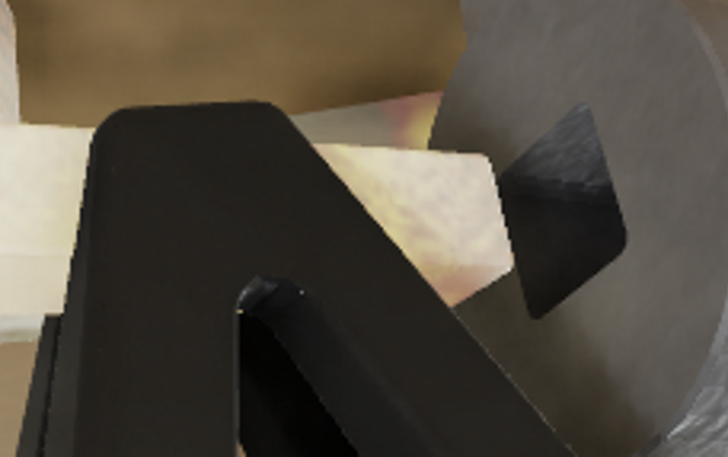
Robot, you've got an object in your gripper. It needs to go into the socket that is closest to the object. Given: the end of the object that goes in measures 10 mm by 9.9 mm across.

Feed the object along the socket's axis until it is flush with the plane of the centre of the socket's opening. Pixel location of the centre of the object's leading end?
x=546, y=239

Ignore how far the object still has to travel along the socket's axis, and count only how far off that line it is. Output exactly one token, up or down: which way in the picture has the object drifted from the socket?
down

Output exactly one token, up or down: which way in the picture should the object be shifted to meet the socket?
up

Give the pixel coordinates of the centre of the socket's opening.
x=559, y=211

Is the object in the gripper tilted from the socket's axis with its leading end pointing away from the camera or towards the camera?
towards

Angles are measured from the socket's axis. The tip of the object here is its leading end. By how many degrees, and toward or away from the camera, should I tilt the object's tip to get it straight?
2 degrees, away from the camera.

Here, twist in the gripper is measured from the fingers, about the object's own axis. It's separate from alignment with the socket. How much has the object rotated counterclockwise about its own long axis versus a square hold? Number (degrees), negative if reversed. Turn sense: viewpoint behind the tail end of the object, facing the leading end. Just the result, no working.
-1

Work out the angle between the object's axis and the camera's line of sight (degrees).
56°

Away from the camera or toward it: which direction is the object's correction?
Toward the camera.

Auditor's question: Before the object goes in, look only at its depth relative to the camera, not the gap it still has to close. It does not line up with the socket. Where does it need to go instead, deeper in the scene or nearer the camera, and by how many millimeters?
Nearer the camera, 1 mm

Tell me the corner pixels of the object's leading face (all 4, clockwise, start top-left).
x=437, y=196, x=492, y=151, x=520, y=270, x=462, y=311

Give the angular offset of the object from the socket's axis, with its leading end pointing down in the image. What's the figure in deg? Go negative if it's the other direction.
-4

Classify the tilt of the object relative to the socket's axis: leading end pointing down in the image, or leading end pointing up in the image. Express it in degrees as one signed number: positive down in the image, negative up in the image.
-4

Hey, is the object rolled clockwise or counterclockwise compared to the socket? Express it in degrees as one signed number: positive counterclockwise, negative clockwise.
-4

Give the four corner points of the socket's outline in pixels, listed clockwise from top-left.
x=493, y=176, x=586, y=96, x=632, y=250, x=531, y=325

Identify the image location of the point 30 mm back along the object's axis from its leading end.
x=128, y=221

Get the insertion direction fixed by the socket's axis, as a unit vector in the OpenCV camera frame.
[0.84, 0.21, 0.51]

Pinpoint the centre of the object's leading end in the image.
x=477, y=231

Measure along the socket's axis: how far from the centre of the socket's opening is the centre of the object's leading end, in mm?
7 mm

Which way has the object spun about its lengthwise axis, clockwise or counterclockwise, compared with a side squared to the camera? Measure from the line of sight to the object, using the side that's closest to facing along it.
counterclockwise
